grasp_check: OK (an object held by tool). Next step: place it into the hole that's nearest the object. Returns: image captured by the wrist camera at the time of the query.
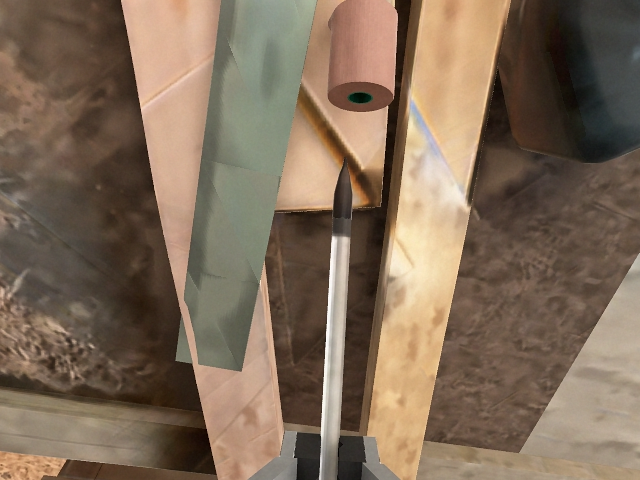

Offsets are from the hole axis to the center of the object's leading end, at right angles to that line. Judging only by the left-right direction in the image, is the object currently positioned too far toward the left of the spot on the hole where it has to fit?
Yes

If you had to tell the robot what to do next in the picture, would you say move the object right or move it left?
I'd say move it right.

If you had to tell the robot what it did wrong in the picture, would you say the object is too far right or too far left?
I'd say it's too far left.

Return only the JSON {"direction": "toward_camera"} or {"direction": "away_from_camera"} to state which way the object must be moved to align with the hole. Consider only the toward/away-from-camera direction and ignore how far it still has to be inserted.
{"direction": "toward_camera"}

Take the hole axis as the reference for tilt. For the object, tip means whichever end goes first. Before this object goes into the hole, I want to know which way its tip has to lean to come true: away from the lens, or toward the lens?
Away from the lens
